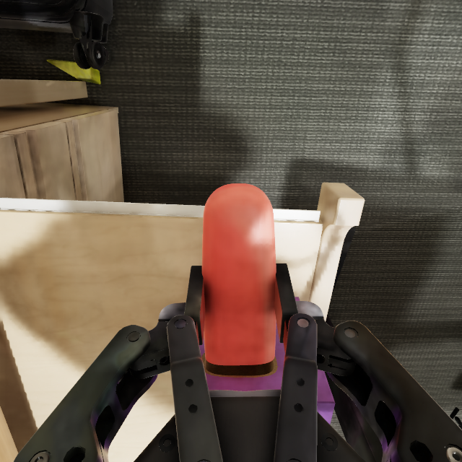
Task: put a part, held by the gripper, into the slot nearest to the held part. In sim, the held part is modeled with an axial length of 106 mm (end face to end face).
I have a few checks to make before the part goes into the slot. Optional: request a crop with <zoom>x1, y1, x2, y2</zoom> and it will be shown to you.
<zoom>90, 110, 370, 390</zoom>
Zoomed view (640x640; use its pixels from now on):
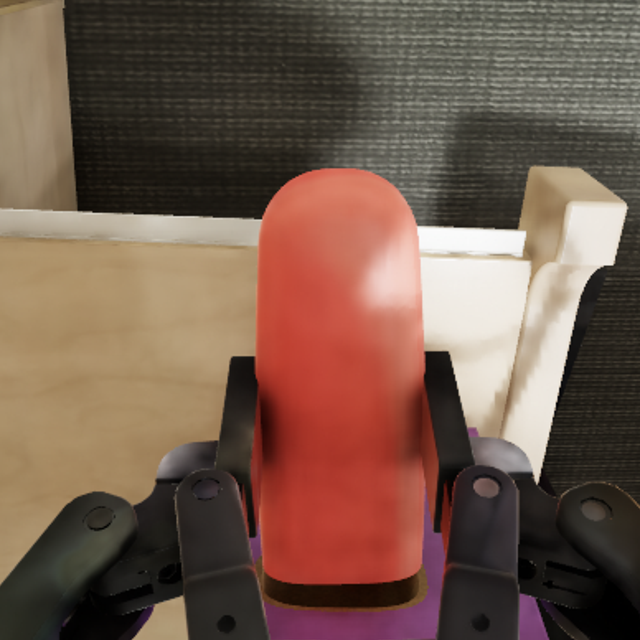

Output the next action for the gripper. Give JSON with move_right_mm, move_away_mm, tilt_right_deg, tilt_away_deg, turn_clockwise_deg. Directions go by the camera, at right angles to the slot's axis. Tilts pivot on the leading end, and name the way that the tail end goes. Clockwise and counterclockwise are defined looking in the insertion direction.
{"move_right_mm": -0.1, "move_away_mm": 4.3, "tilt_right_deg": 3, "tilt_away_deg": 2, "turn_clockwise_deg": 0}
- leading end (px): (341, 555)
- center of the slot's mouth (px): (340, 576)
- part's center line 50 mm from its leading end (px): (340, 400)
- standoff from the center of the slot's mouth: 12.0 mm
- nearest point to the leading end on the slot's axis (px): (342, 543)
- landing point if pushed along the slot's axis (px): (339, 588)
